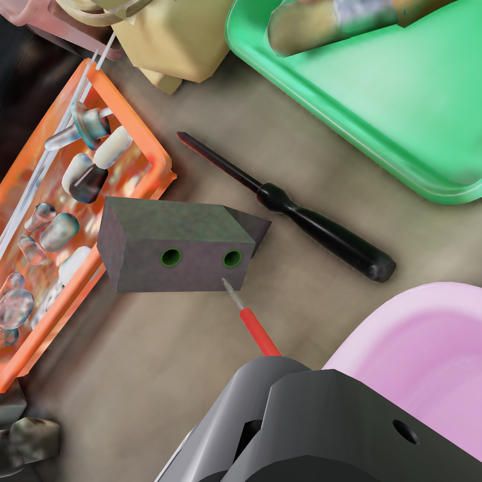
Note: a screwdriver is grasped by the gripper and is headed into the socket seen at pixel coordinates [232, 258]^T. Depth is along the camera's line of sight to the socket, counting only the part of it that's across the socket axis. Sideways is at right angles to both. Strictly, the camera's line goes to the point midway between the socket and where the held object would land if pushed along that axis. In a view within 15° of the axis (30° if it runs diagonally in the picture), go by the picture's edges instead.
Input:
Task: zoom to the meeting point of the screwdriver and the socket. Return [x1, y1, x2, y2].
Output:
[170, 220, 300, 350]
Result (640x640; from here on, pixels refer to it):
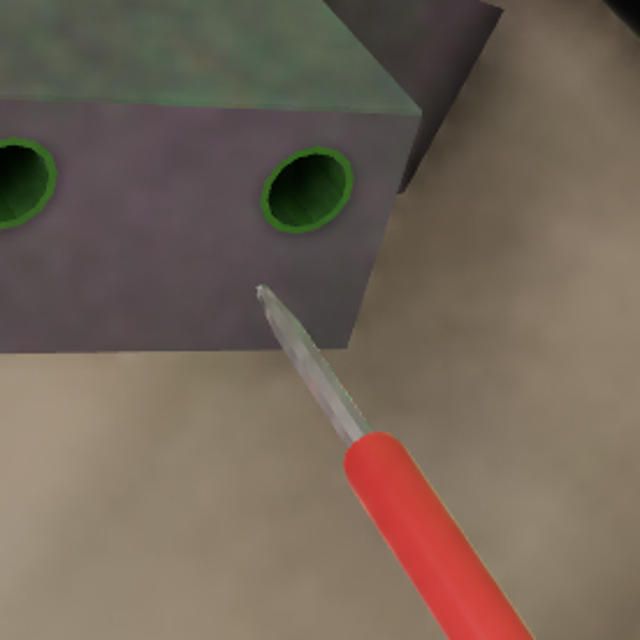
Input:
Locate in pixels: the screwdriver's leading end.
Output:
(261, 289)
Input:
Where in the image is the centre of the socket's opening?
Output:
(307, 190)
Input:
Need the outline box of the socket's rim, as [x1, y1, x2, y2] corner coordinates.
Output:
[267, 153, 346, 227]
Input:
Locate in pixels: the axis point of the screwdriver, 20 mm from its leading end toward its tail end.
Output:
(360, 440)
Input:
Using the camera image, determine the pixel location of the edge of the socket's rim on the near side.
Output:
(287, 164)
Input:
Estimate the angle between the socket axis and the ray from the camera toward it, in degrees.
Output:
41
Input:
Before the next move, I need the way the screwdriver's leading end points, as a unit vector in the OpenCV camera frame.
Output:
[-0.38, -0.49, 0.78]
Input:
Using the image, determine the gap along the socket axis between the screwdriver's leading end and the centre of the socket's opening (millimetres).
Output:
16.8
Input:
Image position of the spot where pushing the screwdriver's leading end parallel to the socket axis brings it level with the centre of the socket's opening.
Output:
(181, 179)
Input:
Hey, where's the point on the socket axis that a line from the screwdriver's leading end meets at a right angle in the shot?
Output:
(392, 297)
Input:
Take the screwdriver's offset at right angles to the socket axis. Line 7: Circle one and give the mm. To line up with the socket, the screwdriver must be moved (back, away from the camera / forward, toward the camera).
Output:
Back, away from the camera, 9.3 mm
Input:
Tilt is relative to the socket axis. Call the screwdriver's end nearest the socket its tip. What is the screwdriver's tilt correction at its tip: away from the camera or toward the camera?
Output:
The tip needs 2° toward the camera.
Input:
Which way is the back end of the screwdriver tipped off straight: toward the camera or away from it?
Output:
The back end is tipped toward the camera.
